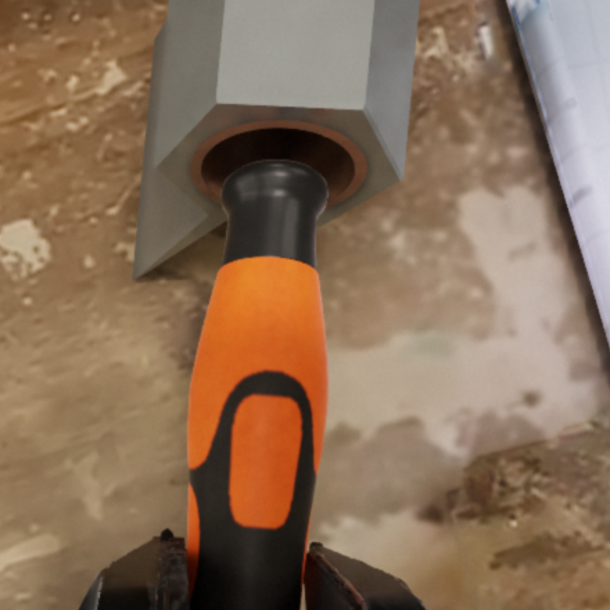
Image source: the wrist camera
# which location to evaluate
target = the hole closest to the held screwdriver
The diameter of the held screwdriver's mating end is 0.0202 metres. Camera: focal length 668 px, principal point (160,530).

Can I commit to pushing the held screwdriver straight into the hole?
Yes. It's lined up and straight, so push it straight in.
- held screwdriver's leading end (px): (275,180)
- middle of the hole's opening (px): (276,174)
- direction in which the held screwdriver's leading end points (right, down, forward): [0.08, -1.00, -0.01]
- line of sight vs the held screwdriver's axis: 63 deg
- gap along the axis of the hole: 1.4 mm
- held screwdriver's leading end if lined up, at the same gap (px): (275,183)
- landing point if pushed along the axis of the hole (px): (275,171)
